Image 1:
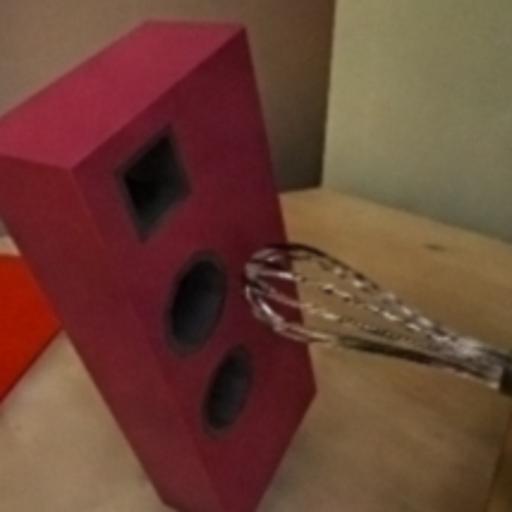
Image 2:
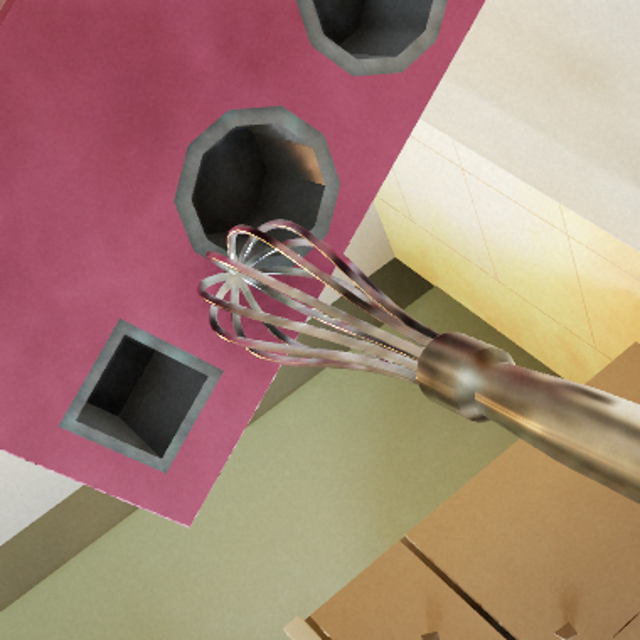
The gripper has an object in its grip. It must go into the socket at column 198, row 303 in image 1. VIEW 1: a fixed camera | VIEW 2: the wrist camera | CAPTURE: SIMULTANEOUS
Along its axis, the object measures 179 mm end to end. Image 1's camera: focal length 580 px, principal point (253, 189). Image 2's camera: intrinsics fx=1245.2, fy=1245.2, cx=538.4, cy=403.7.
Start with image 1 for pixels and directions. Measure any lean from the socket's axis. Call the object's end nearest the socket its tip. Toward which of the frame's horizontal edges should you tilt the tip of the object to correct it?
Toward the bottom edge
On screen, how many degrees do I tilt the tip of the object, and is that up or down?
4.7°, down
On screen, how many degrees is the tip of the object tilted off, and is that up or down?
4.7°, up
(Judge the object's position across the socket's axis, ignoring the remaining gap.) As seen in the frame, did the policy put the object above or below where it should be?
Above
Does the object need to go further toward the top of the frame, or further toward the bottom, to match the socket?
Further toward the bottom
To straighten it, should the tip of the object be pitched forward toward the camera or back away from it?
The tip should be pitched forward toward the camera.
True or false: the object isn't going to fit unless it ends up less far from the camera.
False
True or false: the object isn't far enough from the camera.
True
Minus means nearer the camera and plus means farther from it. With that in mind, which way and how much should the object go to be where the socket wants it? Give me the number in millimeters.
+8.8 mm
